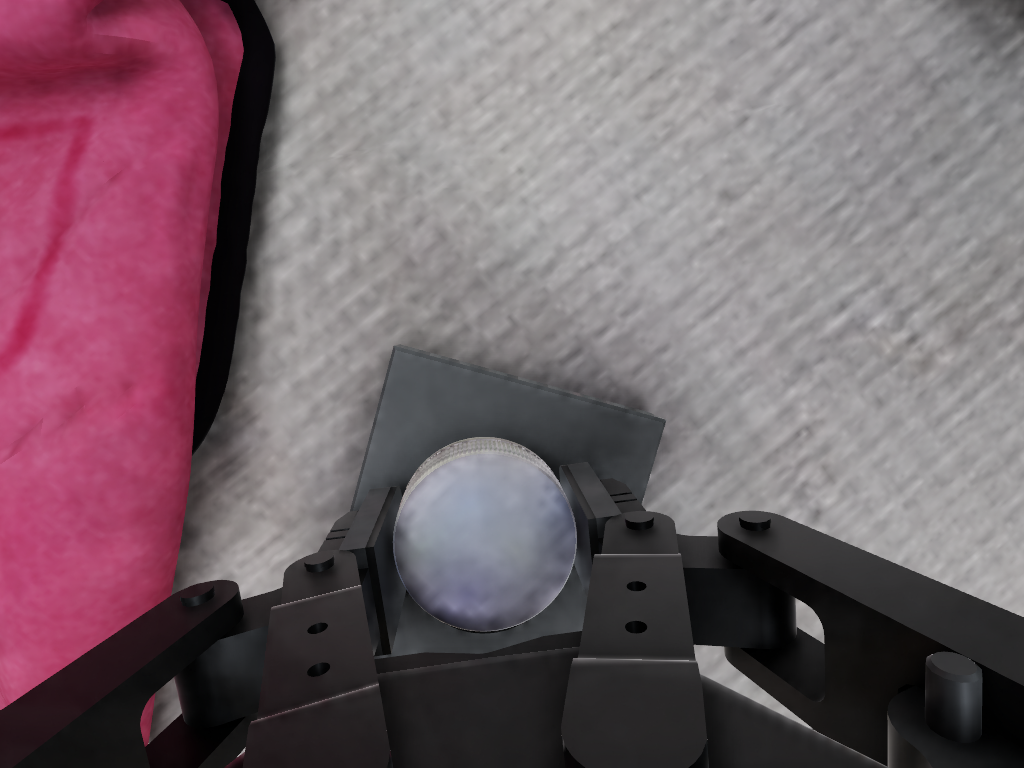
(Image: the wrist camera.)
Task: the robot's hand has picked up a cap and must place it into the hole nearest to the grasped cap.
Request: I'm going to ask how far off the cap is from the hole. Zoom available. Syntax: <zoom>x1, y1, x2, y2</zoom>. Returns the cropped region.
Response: <zoom>250, 220, 670, 640</zoom>
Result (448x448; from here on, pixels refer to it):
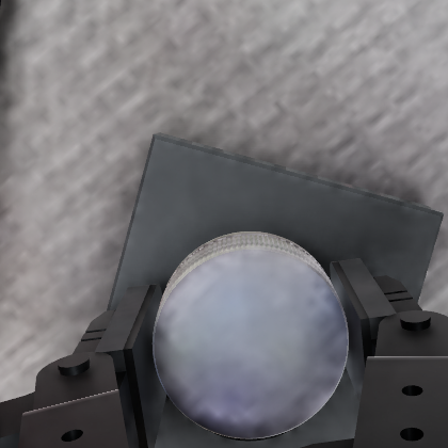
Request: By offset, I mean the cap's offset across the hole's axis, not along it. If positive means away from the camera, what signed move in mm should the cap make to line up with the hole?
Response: +14.2 mm
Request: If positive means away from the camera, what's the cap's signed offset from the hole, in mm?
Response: -14.2 mm
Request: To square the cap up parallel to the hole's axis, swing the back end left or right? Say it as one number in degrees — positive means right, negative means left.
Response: +0.7
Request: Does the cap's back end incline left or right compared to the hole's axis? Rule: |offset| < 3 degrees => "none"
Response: none
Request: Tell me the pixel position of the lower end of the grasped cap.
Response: x=249, y=319
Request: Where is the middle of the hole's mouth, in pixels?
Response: x=252, y=360
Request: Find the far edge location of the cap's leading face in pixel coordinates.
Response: x=260, y=405
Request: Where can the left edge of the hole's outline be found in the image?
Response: x=168, y=372
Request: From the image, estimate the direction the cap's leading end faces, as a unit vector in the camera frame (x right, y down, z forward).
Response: [-0.07, -0.07, 0.99]
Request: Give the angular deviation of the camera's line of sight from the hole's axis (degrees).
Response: 20.7
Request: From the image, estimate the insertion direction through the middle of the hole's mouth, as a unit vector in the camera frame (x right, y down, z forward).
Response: [-0.08, -0.08, 0.99]
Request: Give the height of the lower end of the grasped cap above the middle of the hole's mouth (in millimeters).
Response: 12.3
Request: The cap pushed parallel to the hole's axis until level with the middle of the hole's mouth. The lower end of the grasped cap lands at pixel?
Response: x=247, y=304
